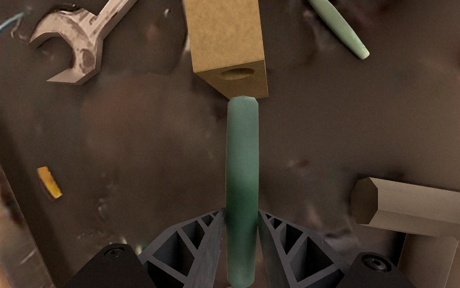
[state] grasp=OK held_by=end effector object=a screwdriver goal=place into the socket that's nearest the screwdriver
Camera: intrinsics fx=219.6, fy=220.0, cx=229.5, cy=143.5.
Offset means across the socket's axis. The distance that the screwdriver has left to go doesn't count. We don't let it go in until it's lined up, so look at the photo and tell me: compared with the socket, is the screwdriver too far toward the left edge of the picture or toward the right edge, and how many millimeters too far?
Toward the right edge, 2.0 mm
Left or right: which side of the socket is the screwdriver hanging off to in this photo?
right
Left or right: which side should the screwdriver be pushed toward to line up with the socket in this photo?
left
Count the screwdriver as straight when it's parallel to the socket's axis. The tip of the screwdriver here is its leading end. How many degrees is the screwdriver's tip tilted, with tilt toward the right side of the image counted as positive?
8°
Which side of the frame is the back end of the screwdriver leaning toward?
Left
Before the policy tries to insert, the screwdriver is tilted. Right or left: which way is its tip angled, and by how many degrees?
Right, 8 degrees
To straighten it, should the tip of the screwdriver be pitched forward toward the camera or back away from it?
The tip should be pitched back away from the camera.
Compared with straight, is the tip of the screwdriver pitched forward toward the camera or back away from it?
The tip is pitched forward toward the camera.
